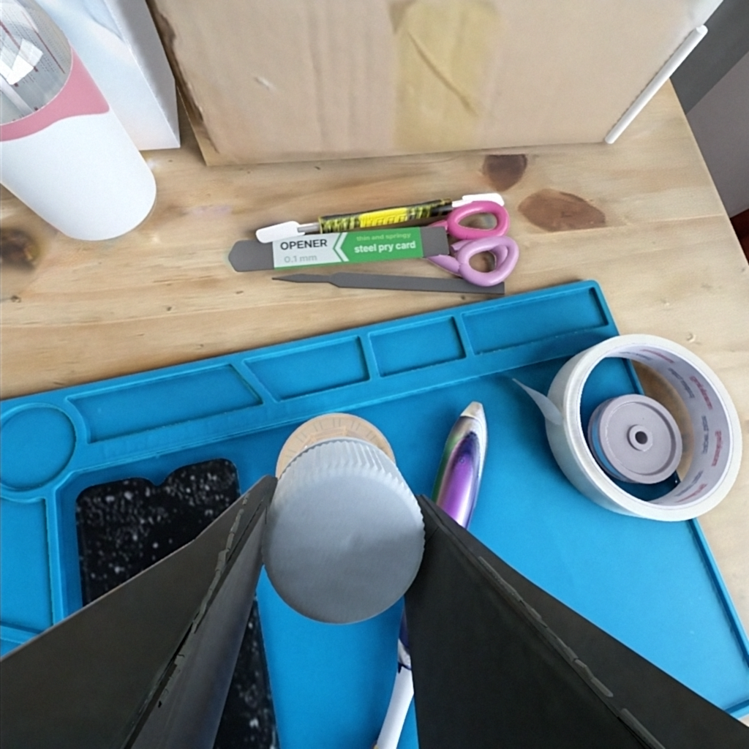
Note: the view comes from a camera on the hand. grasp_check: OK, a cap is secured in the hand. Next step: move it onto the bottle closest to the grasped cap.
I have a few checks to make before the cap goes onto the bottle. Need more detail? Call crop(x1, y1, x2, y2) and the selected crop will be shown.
crop(240, 390, 500, 650)
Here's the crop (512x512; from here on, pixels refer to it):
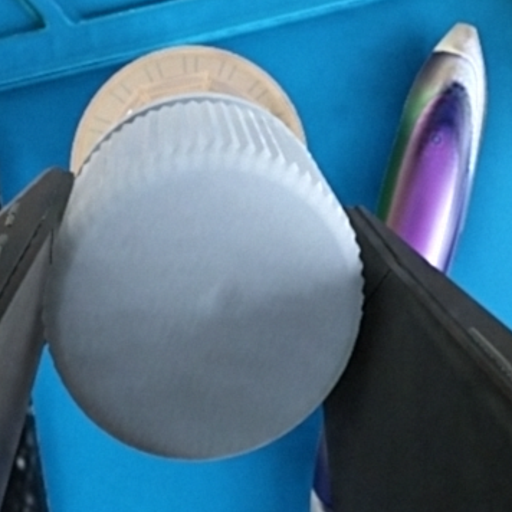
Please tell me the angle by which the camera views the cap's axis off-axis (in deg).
21 deg
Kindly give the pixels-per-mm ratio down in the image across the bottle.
7.6
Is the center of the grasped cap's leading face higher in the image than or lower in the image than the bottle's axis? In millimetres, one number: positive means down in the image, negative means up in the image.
6.1
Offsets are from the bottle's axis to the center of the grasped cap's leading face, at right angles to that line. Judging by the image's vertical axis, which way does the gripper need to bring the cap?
Up
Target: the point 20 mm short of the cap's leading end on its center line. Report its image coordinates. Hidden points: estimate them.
(206, 293)
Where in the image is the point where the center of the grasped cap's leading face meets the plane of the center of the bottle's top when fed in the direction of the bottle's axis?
(196, 212)
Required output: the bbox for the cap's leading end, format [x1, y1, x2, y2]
[67, 92, 321, 341]
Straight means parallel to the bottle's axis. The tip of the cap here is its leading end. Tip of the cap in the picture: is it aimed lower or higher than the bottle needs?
higher
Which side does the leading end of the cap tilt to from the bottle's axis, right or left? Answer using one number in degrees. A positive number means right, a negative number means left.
-2
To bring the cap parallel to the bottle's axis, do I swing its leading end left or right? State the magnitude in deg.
right, 2 deg
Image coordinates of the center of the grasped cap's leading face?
(197, 217)
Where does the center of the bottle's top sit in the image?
(190, 166)
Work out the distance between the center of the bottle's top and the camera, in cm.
10.7 cm
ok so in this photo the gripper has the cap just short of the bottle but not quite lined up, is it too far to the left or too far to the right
too far to the right
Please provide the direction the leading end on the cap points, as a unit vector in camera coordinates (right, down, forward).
[-0.13, -0.05, 0.99]
